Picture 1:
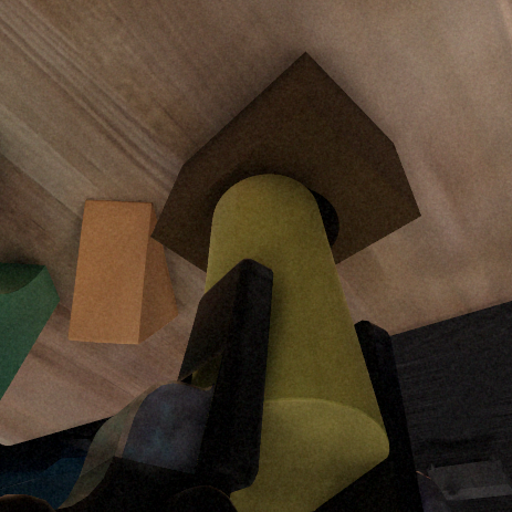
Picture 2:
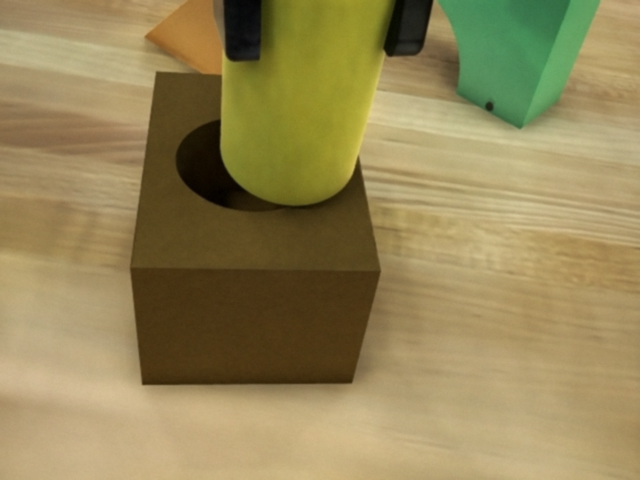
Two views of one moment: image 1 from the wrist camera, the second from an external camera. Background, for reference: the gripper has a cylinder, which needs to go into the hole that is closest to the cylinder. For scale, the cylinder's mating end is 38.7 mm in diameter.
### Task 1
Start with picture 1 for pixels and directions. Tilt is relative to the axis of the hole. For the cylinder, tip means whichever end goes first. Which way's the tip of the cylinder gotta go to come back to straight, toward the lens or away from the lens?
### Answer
Toward
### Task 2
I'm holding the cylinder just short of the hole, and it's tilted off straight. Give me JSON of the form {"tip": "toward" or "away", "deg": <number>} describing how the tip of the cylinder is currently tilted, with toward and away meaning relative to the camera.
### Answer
{"tip": "away", "deg": 9}
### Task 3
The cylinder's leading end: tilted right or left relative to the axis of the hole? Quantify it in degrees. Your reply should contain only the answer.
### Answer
left, 7 degrees
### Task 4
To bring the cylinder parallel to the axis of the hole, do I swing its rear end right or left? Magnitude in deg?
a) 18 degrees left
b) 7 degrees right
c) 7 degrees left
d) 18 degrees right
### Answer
c
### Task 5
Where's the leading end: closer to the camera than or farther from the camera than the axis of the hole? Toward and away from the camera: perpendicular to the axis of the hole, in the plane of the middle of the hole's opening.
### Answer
closer
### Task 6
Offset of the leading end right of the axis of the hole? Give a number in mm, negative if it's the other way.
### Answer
-7.0
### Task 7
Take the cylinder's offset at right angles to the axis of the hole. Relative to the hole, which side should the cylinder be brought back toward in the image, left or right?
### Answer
Right
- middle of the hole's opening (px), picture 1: (284,228)
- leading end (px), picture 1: (266,220)
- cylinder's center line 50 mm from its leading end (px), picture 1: (275,342)
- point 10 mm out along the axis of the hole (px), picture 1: (283,247)
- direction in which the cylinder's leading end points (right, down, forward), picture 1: [-0.06, -0.43, 0.90]
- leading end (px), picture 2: (289,150)
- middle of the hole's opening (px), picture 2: (250,160)
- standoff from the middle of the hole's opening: 5.3 mm
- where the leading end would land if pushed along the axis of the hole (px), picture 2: (287,165)
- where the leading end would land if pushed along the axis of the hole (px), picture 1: (267,210)
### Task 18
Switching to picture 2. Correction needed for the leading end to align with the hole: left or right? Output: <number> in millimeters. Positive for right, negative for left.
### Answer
-10.7
